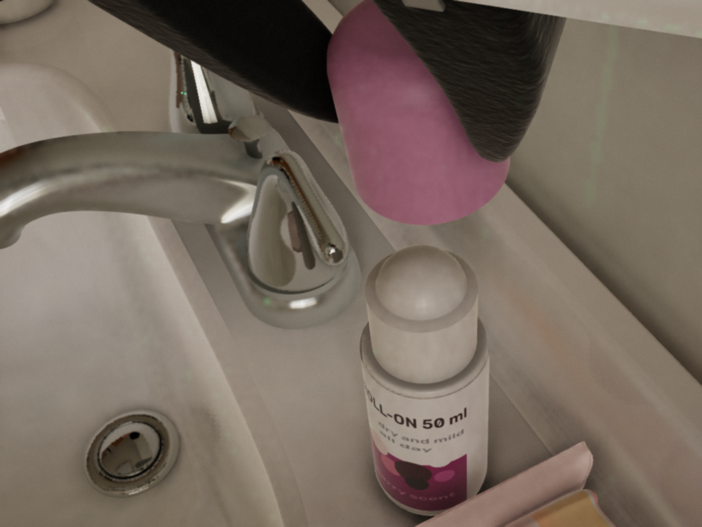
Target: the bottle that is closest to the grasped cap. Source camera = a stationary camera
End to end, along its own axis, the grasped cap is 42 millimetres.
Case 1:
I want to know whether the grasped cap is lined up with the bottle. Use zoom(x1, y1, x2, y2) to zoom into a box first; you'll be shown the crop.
zoom(270, 0, 650, 380)
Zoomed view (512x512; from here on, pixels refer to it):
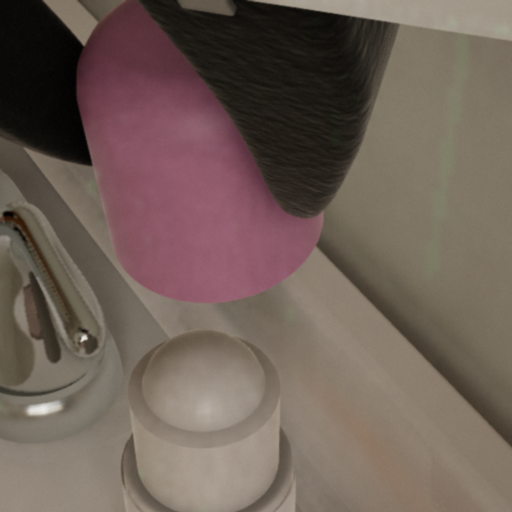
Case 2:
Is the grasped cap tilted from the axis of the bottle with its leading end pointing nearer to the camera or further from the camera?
further
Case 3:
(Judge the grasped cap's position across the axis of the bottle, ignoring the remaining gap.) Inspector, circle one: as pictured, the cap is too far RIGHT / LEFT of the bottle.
Right
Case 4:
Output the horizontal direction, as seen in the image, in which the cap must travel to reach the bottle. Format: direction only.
left
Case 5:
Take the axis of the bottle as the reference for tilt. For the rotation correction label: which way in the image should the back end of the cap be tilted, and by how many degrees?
Right, 4.6°
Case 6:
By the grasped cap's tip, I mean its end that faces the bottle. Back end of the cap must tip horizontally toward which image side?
Right
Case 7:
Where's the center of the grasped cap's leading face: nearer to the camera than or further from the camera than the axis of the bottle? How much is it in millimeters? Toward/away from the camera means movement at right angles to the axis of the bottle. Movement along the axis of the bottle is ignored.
1.1 mm further
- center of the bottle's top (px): [201, 349]
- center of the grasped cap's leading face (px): [215, 221]
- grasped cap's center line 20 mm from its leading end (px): [202, 136]
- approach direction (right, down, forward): [0.09, 0.67, 0.74]
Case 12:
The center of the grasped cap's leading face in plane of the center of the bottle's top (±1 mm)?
no
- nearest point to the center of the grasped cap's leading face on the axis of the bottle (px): [195, 227]
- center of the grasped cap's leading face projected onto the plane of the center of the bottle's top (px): [220, 344]
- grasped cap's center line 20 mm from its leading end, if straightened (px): [212, 128]
